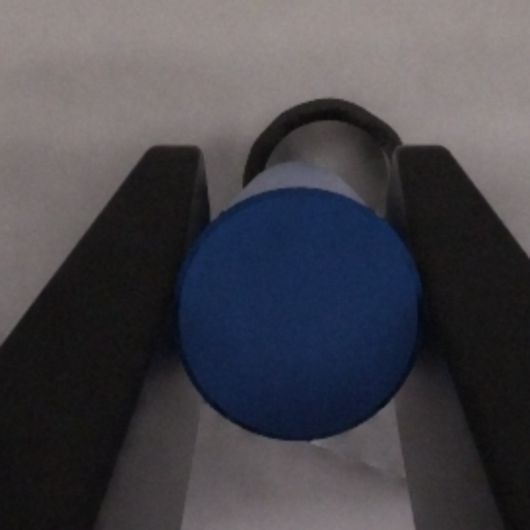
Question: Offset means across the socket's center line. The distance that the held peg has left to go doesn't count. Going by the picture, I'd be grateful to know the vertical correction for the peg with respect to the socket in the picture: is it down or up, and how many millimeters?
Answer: Up, 4 mm

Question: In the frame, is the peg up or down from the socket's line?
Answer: It's down from the line in the frame.

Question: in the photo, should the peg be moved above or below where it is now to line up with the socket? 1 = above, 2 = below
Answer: 1

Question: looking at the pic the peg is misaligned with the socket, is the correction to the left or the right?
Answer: to the right

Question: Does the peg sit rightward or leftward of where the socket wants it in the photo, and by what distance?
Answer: Leftward, 4 mm

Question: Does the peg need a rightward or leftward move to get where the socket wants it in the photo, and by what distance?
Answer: Rightward, 4 mm

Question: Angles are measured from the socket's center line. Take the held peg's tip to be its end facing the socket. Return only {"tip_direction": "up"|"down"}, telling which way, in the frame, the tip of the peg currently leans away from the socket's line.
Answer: {"tip_direction": "down"}
